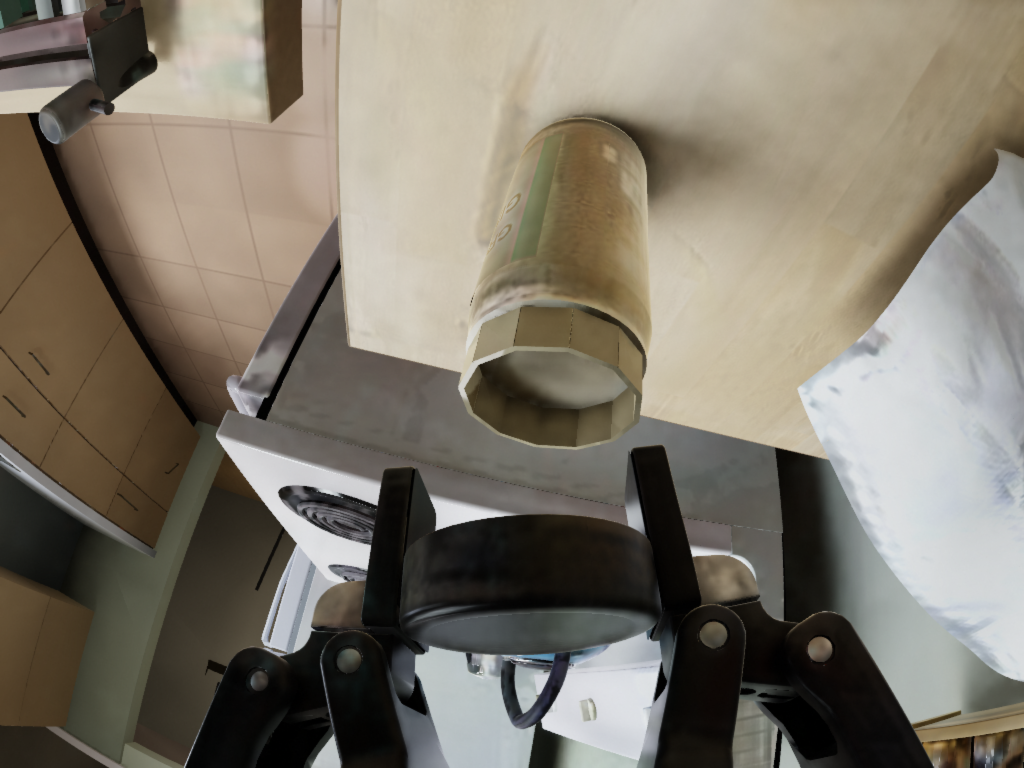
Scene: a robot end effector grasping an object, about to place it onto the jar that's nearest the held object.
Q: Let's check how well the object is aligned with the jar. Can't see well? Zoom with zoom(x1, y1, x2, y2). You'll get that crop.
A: zoom(280, 180, 810, 710)
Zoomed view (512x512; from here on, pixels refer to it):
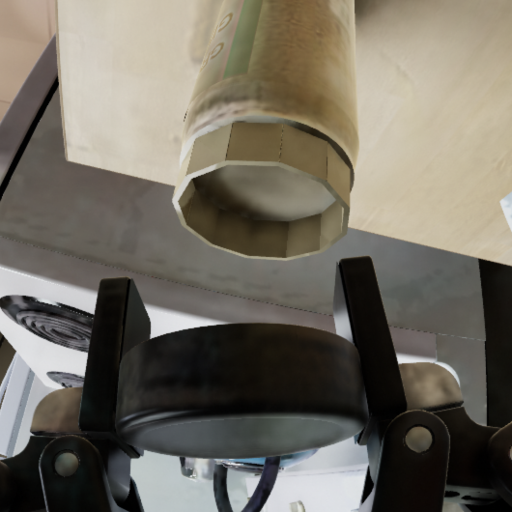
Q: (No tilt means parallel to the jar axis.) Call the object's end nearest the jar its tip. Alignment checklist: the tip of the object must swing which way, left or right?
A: right
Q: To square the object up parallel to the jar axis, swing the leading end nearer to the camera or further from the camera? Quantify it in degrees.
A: nearer, 6.3°
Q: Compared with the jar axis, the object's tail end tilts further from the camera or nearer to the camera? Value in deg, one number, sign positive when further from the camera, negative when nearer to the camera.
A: -6.3
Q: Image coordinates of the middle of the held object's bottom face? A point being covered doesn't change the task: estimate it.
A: [239, 369]
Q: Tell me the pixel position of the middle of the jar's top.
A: [260, 217]
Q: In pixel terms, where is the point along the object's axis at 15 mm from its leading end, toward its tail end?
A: [243, 439]
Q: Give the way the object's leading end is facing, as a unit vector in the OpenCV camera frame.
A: [-0.03, -0.75, 0.66]
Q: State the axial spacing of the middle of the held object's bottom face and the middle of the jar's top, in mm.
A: 37.1 mm
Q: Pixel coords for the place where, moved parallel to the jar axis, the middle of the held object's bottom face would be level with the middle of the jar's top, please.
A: [261, 218]
